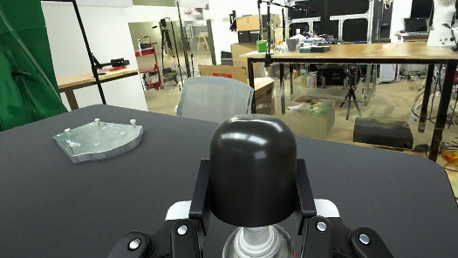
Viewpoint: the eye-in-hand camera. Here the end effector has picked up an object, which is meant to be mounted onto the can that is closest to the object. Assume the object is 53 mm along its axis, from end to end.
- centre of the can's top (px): (255, 223)
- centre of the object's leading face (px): (253, 200)
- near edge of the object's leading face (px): (257, 227)
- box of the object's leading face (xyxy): [209, 182, 296, 227]
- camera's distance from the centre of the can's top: 17.5 cm
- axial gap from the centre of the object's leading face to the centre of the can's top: 22.4 mm
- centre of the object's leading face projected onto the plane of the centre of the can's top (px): (256, 228)
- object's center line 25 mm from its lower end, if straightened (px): (249, 166)
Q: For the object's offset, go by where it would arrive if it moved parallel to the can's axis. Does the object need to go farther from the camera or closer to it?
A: Farther from the camera, by 4.7 mm.
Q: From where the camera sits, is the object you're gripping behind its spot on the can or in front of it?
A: In front
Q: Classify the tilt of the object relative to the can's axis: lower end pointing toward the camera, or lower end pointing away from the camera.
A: toward
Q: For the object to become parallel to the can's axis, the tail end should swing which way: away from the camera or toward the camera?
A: toward
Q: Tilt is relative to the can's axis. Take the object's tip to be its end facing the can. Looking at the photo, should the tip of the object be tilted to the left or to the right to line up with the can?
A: To the right.
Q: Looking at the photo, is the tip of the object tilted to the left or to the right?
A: To the left.
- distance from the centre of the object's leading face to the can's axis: 4.7 mm
